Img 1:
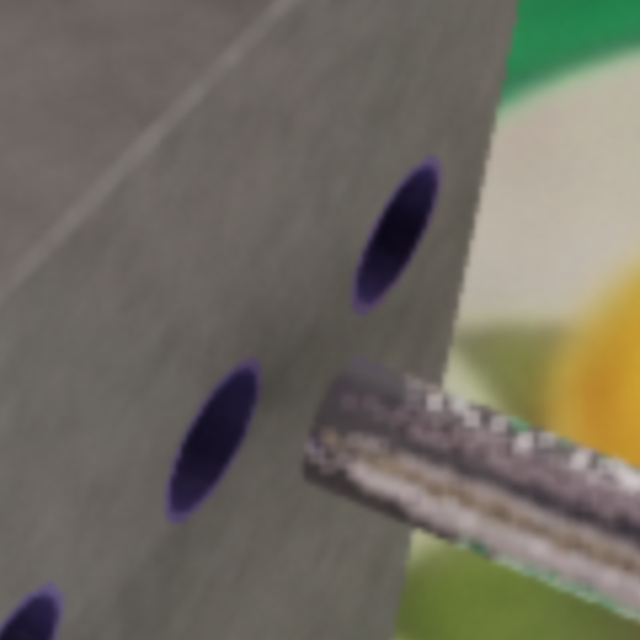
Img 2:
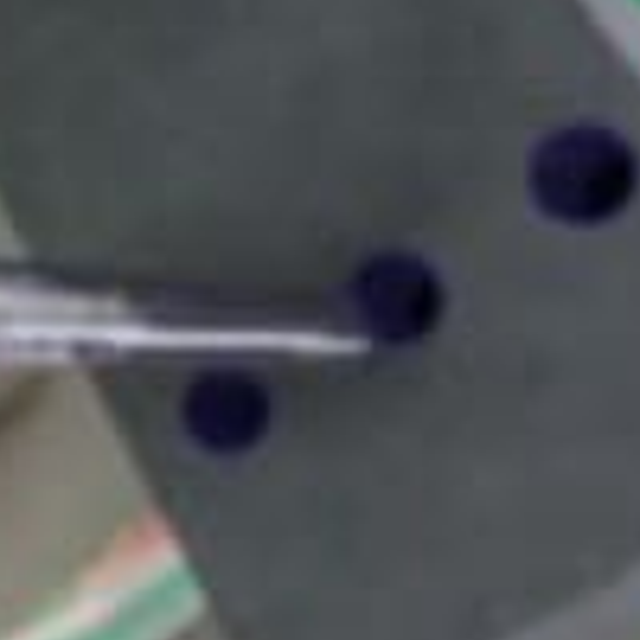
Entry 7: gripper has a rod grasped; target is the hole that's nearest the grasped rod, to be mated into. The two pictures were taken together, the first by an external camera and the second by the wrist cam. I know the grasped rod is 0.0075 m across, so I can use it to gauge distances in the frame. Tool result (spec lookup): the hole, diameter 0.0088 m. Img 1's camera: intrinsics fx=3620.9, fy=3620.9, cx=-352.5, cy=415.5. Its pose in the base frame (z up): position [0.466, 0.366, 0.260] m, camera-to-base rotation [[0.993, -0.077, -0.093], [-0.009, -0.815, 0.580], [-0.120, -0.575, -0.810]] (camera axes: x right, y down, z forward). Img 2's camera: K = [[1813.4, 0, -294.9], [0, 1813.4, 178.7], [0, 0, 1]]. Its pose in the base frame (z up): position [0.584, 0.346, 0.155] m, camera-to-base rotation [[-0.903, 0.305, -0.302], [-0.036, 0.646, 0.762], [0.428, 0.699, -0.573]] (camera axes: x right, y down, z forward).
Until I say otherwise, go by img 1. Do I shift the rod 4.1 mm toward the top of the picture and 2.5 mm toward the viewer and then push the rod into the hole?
Not yet. That move goes the wrong way. Tilt the rod's rear end 4.6° toward the bottom of the picture, pivoting on its leading end. Shift the rod 4.1 mm toward the bottom of the picture and 2.5 mm toward the viewer. Then guide it straight in.
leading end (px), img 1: [334, 420]
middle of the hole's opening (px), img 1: [213, 441]
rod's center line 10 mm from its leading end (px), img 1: [501, 488]
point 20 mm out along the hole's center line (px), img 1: [536, 608]
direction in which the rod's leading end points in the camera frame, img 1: [-0.82, -0.37, 0.44]
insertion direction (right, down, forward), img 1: [-0.79, -0.44, 0.43]
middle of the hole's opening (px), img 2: [392, 298]
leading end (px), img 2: [332, 326]
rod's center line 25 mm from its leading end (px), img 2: [193, 320]
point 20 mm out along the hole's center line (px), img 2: [294, 272]
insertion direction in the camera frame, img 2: [0.69, 0.16, 0.71]
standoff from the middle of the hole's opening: 4.8 mm
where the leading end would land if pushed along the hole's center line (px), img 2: [354, 331]
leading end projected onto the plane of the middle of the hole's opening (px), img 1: [259, 382]
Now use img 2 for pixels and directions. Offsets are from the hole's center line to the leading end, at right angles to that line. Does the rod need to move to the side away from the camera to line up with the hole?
No
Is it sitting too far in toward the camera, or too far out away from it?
Too far out away from it
